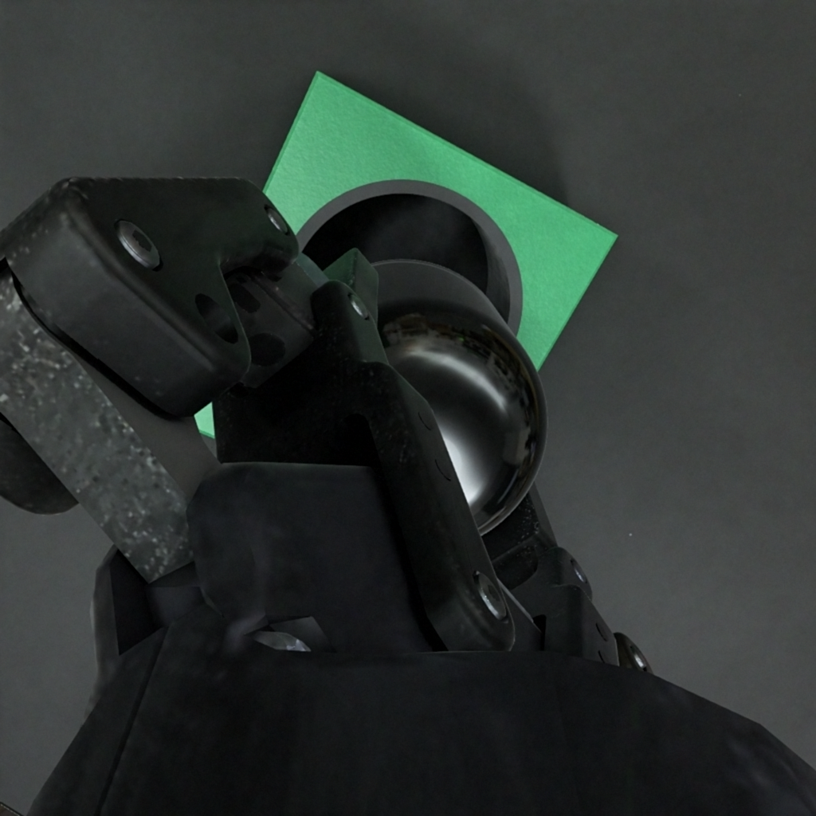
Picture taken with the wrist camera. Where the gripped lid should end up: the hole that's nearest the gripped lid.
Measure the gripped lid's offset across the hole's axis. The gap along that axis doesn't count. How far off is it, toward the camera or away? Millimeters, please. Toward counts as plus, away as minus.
-12 mm
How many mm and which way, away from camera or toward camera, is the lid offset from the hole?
12 mm away from the camera.
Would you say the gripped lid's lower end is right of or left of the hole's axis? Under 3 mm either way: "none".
left
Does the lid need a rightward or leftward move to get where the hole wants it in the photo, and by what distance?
Rightward, 4 mm
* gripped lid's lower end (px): (400, 370)
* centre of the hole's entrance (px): (400, 307)
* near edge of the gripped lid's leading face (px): (369, 263)
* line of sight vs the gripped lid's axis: 19.7°
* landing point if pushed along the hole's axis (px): (397, 357)
